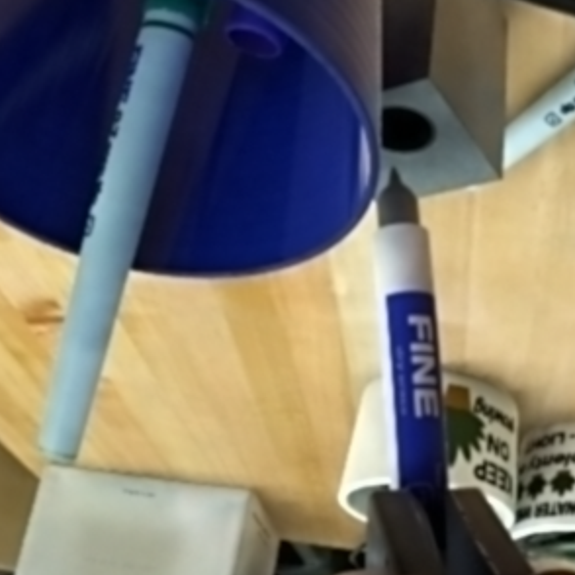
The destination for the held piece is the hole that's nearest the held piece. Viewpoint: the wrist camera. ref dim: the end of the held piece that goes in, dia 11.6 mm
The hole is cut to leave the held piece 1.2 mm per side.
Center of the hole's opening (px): (399, 130)
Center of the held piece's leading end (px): (393, 167)
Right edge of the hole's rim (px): (432, 135)
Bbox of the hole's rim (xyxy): [366, 108, 432, 151]
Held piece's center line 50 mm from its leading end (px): (413, 408)
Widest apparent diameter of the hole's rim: 66 px
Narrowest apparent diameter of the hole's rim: 42 px
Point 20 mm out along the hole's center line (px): (389, 205)
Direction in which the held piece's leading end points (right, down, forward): [-0.02, -0.98, 0.20]

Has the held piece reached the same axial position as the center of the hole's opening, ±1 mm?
No
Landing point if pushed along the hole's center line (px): (398, 126)
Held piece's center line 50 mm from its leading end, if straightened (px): (361, 388)

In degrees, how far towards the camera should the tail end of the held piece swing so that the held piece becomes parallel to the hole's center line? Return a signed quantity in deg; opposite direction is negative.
11.0

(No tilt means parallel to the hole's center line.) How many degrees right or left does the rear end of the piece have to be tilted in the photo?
11.9° left.

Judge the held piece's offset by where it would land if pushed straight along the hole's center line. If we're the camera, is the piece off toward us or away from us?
toward us

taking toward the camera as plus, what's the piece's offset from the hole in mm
+1.1 mm
